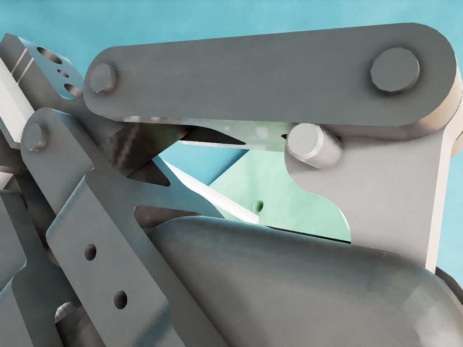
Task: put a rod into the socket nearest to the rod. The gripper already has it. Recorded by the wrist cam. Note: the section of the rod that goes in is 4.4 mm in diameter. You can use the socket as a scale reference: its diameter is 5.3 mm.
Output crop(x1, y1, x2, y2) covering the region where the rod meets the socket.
crop(170, 170, 270, 270)
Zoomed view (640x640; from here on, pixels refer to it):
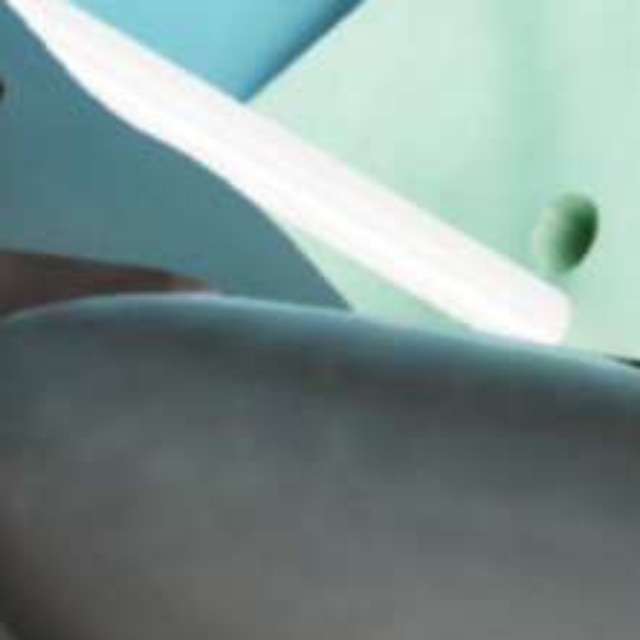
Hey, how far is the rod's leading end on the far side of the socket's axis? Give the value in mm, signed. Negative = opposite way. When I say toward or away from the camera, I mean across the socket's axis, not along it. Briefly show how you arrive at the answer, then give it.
Leading end at [549, 328], socket at [564, 234]
Gap along the axis ≈ 0.3 mm
Pushed straight in, it lands at [552, 330]
Its miss has a component of 34.0 px to the near side
Scale that way ≈ 11.35 px/mm
Offset = 34.0 / 11.35 = 3.0 mm
Answer: -3.0
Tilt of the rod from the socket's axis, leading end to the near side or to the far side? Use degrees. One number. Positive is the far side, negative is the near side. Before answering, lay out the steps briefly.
Leading end at [549, 328]
30 mm back along its center line: [144, 92]
If it were straight, that would be at [163, 132]
The difference has a component of 40.2 px to the far side
At about 10.31 px/mm, that's 40.2 / 10.31 = 3.9 mm
Its tail end leans asin(3.9 / 30) = 7° that way, so its leading end points to the near side
Answer: -7
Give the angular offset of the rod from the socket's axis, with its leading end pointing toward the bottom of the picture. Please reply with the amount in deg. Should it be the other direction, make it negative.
3
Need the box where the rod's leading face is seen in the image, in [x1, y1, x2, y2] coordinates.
[523, 294, 575, 362]
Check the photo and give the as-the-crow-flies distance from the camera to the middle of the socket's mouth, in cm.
16.8 cm
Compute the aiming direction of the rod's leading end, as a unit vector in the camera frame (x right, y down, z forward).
[0.74, 0.47, 0.48]
